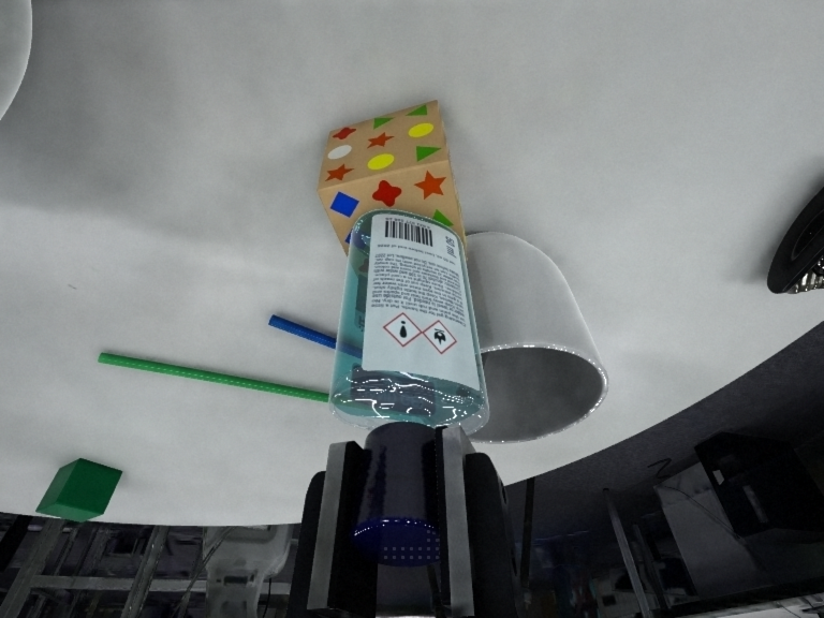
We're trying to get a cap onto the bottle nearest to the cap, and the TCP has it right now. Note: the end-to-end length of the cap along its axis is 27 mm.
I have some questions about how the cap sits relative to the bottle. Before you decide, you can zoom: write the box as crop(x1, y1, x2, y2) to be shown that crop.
crop(240, 400, 450, 610)
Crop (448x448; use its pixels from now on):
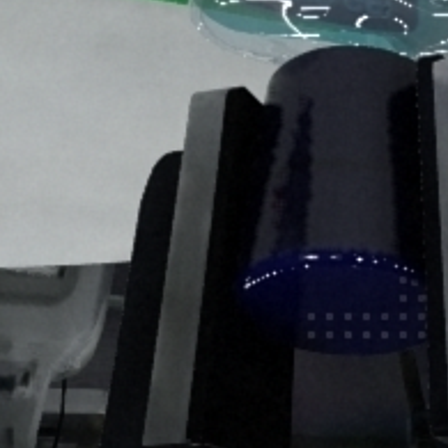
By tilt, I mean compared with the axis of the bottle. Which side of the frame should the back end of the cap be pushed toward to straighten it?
Right
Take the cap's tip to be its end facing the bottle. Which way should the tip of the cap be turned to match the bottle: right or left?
Left
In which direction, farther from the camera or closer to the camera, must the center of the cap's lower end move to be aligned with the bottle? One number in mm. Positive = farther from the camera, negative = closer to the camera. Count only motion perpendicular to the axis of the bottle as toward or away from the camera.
+0.5
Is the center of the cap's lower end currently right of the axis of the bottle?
no
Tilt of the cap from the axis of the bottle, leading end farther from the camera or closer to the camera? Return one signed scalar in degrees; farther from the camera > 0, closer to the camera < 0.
+10
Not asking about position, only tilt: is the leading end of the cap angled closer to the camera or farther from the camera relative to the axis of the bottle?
farther
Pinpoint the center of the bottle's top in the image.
(366, 58)
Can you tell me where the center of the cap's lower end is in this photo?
(356, 99)
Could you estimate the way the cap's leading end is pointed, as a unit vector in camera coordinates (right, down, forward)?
[0.05, -0.61, 0.79]
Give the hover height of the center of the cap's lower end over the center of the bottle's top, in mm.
6.0 mm
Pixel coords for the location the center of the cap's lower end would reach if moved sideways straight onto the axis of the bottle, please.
(367, 100)
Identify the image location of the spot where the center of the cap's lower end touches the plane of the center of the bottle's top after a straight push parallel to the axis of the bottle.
(355, 57)
